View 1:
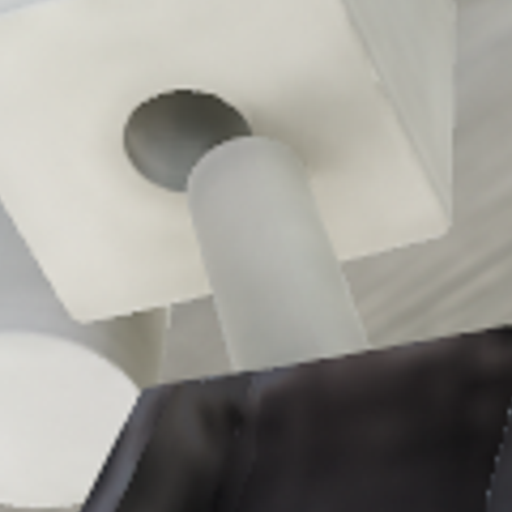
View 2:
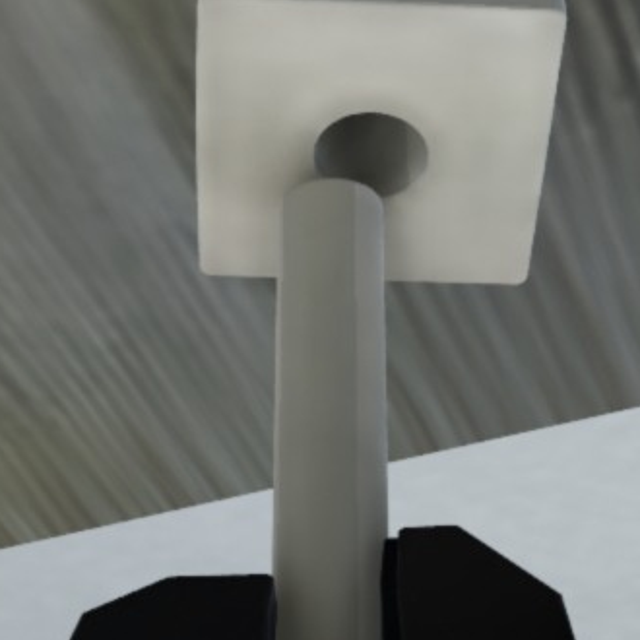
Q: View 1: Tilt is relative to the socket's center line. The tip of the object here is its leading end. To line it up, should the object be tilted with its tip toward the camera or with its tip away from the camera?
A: Tilt it 9.1° with its tip toward the camera.
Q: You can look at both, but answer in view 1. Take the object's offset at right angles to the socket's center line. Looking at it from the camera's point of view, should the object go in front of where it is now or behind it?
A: front
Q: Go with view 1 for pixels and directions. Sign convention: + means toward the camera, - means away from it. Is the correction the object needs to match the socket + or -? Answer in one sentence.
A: The correction is +.
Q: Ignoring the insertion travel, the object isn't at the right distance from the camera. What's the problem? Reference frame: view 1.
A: It's too far from the camera.
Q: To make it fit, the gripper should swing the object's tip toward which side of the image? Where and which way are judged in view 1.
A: Right
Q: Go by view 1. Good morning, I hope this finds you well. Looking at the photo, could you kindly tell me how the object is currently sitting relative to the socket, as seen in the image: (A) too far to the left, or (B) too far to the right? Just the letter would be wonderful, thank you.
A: B
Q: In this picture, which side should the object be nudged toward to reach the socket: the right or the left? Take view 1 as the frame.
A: It should be nudged toward the left.
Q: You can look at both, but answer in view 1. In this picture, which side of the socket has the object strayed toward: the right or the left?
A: It has strayed toward the right.
